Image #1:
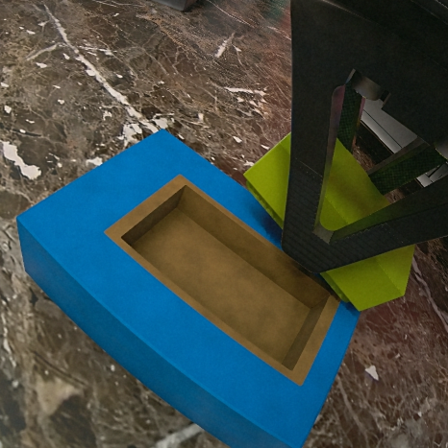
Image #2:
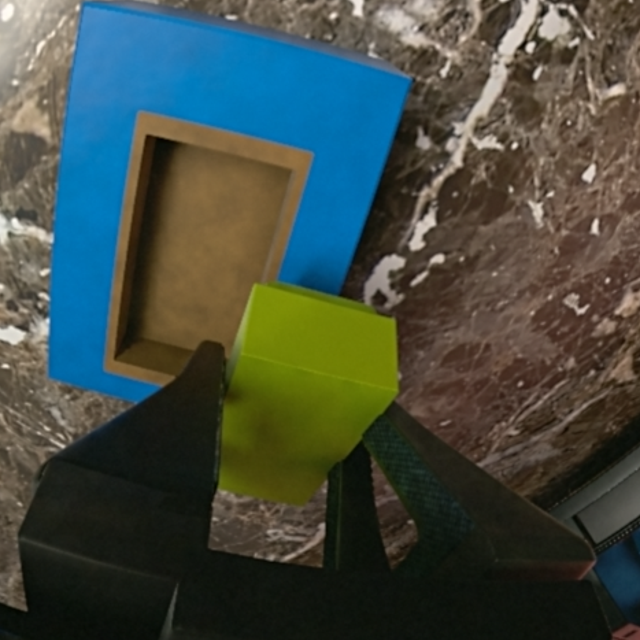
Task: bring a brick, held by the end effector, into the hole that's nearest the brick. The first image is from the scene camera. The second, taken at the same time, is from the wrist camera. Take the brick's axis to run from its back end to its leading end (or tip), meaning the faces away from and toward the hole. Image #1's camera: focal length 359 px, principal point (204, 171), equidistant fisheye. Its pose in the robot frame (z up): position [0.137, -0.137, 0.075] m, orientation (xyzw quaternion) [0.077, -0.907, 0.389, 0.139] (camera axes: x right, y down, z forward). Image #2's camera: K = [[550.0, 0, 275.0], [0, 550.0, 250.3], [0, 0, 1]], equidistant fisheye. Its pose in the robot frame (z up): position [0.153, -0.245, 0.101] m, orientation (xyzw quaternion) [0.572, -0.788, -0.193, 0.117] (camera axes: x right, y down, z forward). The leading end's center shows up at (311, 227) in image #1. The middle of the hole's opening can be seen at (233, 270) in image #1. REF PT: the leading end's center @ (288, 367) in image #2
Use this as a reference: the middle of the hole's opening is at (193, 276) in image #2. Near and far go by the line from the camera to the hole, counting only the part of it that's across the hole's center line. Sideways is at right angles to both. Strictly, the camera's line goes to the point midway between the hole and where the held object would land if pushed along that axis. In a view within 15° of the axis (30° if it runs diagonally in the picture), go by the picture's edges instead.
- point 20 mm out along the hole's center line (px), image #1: (259, 236)
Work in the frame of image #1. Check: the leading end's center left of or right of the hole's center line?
right
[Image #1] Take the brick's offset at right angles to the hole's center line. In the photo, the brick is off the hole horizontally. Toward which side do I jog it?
The left side
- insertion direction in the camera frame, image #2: [0.04, -0.44, 0.90]
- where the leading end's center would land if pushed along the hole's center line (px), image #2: (289, 343)
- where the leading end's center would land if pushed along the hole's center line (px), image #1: (297, 243)
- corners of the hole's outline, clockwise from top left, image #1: (120, 237), (185, 184), (330, 293), (292, 371)
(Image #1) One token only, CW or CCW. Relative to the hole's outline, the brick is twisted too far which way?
CW
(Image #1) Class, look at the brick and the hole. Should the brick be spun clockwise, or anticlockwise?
anticlockwise
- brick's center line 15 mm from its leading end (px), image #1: (341, 210)
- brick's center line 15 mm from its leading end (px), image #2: (282, 416)
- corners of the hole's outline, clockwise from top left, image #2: (145, 133), (297, 170), (234, 390), (113, 360)
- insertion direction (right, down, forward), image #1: [-0.31, 0.69, 0.66]
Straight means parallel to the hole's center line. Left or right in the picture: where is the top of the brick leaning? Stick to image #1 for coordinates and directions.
Right
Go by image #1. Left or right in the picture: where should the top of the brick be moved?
Left
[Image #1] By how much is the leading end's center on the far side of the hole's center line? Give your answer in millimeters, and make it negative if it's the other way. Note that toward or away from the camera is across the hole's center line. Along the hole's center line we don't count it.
30
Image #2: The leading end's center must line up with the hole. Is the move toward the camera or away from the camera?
toward
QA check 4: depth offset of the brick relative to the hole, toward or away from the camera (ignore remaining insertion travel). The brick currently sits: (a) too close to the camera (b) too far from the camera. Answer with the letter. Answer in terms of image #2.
b
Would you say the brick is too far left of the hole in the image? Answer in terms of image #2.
No
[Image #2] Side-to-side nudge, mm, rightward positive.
-28 mm
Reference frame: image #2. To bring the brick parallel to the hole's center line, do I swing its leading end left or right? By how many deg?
2° left
